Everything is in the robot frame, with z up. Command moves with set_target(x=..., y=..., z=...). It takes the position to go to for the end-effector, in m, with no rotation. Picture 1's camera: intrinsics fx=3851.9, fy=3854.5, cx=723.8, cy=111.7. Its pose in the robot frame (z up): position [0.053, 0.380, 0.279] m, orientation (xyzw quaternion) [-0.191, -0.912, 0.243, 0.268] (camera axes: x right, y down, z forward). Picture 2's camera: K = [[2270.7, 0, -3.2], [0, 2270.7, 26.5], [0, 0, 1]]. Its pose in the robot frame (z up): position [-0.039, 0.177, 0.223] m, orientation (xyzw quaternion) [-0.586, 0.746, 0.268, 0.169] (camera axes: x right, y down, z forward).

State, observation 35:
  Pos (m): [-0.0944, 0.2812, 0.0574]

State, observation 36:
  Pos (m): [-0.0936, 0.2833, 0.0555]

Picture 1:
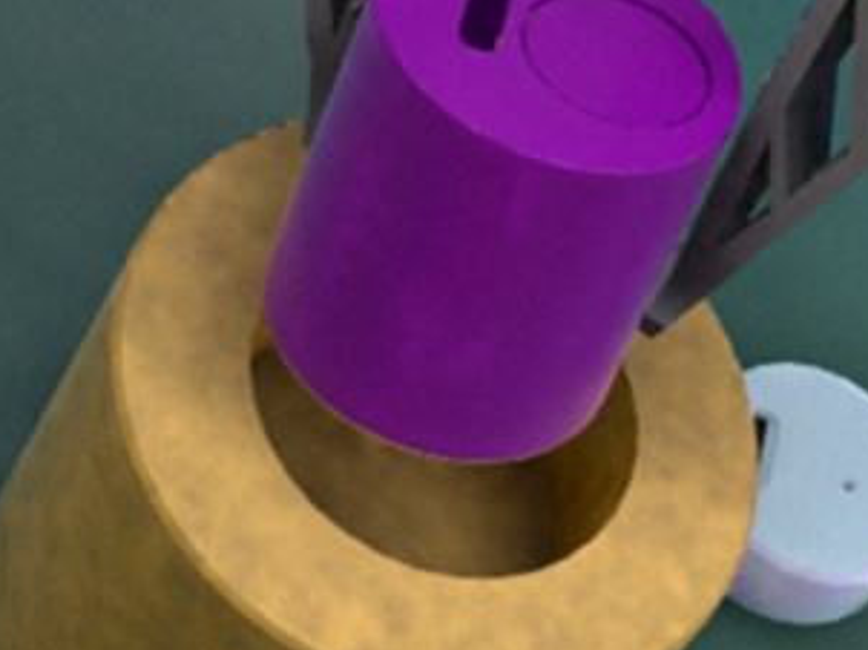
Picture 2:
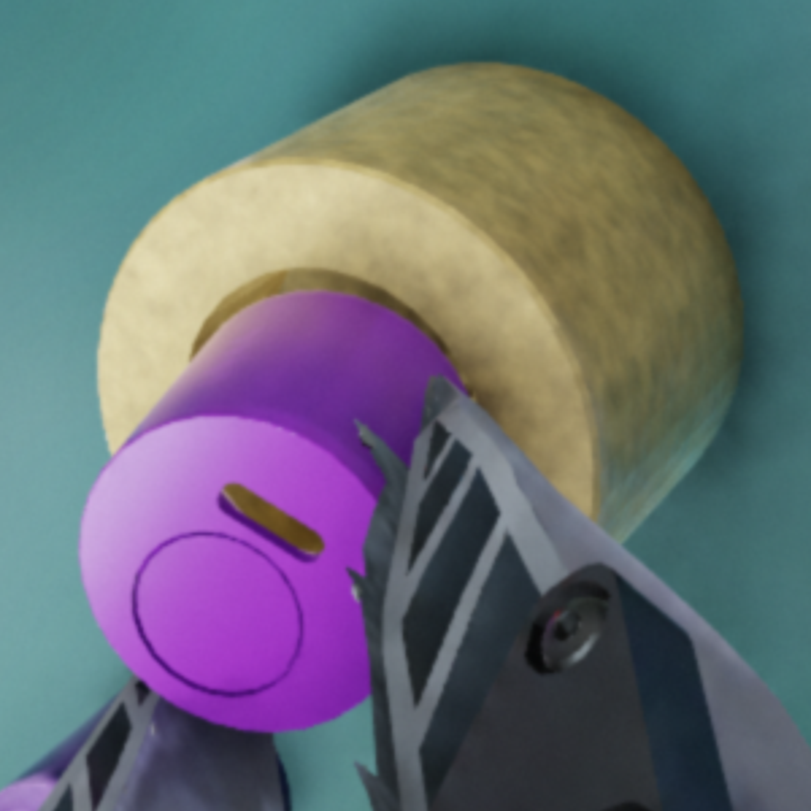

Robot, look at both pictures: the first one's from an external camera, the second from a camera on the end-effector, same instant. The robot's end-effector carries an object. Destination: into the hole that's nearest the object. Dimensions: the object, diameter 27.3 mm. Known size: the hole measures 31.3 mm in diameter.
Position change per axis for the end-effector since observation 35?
[0.0008, 0.0021, -0.0019]
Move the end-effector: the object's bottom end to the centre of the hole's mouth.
set_target(x=-0.0951, y=0.2865, z=0.0500)
